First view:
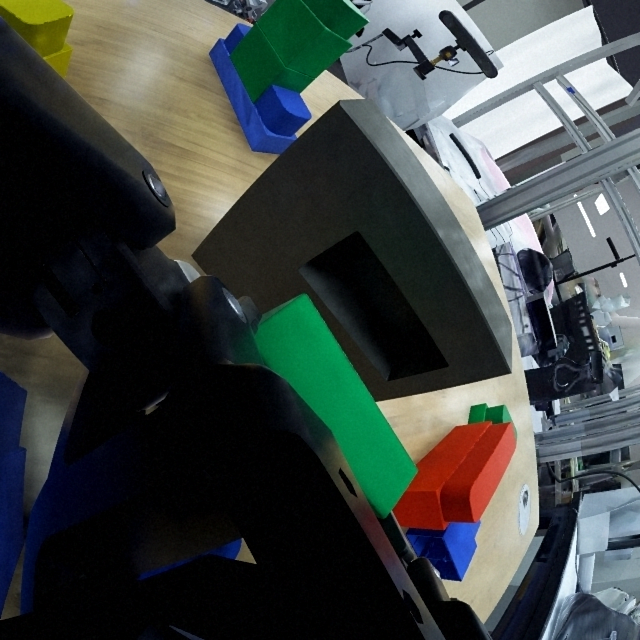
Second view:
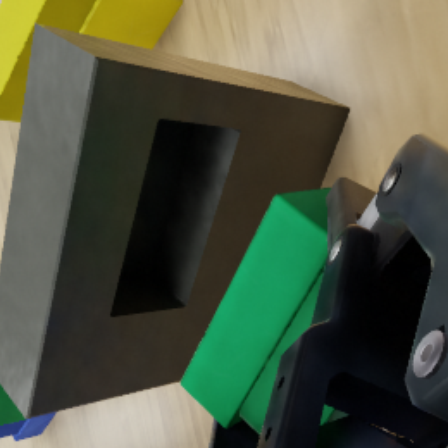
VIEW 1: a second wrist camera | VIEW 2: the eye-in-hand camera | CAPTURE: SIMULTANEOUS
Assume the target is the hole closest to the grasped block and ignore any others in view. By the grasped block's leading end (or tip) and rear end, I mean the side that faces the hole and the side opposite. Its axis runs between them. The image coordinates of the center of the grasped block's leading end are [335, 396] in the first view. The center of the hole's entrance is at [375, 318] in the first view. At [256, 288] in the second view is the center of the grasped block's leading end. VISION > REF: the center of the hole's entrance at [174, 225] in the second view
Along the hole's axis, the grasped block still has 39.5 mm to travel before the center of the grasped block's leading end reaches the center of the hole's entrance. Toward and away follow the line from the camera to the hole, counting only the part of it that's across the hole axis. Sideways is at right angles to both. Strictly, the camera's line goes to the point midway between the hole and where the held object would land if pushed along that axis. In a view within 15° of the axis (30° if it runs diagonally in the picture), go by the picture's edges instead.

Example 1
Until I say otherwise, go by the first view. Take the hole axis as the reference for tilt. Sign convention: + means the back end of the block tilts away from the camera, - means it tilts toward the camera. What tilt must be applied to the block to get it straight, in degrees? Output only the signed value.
-3
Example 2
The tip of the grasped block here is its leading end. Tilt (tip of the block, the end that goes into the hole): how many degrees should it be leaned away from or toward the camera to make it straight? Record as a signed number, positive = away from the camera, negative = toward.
3°
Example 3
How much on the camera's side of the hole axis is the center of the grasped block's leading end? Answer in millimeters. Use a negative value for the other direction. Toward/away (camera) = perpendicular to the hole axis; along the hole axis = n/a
0.5
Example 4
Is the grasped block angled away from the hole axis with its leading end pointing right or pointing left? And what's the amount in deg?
13° right
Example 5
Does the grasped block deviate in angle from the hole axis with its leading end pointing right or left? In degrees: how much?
13° right
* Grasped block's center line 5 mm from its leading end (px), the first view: [324, 407]
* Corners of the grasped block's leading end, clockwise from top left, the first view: [253, 319], [305, 291], [419, 471], [353, 460]
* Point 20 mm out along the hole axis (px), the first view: [356, 353]
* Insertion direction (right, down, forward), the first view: [0.43, -0.60, 0.68]
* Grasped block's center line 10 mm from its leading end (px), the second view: [282, 310]
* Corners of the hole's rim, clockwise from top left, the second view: [158, 118], [241, 129], [186, 307], [109, 317]
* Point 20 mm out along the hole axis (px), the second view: [214, 255]
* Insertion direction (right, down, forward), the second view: [-0.64, -0.53, 0.56]
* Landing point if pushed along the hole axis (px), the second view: [172, 225]
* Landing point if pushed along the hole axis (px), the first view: [376, 317]
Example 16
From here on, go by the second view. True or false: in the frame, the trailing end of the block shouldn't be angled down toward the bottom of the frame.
True
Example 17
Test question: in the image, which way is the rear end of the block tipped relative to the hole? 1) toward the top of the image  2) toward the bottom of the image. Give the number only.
2
